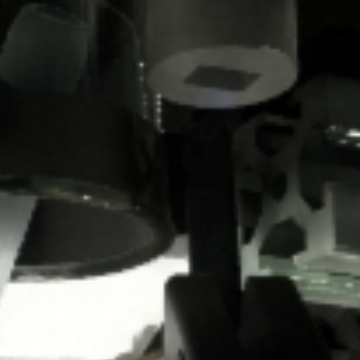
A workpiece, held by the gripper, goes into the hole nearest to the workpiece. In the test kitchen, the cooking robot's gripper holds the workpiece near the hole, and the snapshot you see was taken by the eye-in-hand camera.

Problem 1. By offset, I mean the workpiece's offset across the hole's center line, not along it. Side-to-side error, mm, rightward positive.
-2.7 mm
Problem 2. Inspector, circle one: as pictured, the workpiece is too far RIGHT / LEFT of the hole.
Left
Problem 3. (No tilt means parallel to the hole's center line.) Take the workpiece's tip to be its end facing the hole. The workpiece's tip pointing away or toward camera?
away
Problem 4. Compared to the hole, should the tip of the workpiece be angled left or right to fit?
Right.
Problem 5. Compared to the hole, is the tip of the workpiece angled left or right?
Left.
